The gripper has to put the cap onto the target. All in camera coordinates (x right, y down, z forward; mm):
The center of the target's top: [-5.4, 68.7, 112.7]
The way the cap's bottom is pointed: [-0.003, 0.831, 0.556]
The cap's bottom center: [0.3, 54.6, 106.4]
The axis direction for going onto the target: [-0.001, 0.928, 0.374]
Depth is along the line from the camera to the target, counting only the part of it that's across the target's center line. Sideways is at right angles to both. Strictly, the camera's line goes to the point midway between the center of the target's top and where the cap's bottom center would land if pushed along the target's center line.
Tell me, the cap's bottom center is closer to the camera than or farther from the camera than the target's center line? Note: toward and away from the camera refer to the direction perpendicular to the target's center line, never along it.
Closer
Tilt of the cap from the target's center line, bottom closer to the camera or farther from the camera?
Farther
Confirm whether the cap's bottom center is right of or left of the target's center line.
Right
